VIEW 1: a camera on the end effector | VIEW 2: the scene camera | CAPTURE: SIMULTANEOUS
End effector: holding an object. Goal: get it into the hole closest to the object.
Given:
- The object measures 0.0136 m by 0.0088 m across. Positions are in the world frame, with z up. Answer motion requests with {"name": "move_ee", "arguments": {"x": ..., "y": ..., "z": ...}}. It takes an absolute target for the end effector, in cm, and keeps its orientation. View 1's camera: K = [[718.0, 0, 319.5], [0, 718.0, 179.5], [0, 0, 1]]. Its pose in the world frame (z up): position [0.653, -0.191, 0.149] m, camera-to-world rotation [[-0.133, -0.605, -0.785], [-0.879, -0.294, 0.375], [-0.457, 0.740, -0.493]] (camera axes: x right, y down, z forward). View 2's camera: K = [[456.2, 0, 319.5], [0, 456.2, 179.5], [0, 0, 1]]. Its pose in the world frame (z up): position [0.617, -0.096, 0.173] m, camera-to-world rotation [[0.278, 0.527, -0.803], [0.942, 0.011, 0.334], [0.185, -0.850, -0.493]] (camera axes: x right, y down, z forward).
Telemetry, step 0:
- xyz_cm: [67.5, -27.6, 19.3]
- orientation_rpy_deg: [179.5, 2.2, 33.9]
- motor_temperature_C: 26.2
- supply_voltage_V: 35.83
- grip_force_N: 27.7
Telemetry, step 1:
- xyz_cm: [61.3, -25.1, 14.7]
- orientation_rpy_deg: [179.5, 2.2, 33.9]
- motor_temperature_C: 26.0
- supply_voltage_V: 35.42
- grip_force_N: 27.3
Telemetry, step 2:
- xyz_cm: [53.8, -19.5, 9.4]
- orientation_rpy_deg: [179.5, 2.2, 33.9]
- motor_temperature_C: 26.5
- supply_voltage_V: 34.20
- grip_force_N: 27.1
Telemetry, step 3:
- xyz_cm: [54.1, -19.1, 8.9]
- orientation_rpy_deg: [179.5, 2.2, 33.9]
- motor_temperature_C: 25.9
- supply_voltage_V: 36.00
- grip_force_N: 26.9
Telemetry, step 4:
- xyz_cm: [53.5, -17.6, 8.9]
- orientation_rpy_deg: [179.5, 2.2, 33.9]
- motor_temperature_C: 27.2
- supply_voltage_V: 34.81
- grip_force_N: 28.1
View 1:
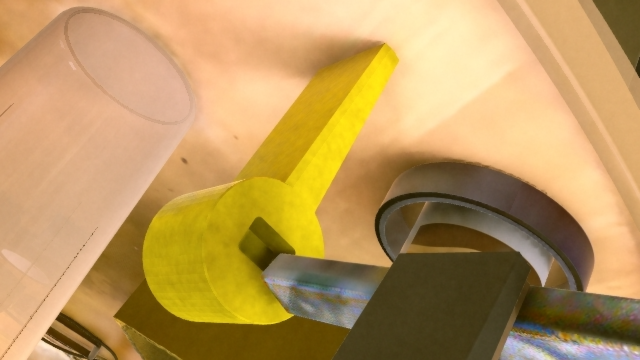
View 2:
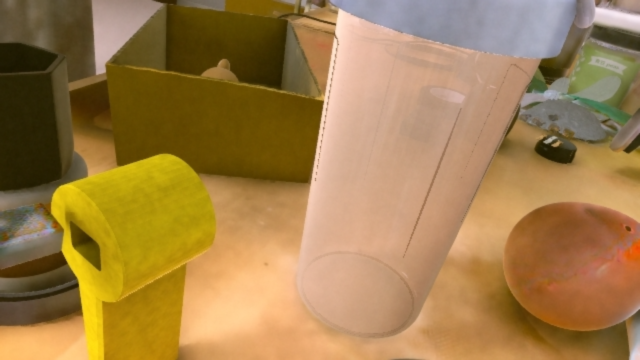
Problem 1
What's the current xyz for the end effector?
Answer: [53.5, -17.6, 8.9]

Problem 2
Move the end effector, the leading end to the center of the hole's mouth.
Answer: {"name": "move_ee", "arguments": {"x": 53.6, "y": -16.8, "z": 8.3}}

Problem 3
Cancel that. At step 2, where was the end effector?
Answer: [53.8, -19.5, 9.4]

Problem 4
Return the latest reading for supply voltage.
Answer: 34.81 V

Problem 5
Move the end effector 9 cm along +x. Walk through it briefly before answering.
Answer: Now at [53.5, -17.6, 8.9]
Move by [9.0, 0.0, 0.0]
x: 53.5 + 9.0 = 62.5
y: -17.6 + 0.0 = -17.6
z: 8.9 + 0.0 = 8.9
Final answer: {"name": "move_ee", "arguments": {"x": 62.5, "y": -17.6, "z": 8.9}}
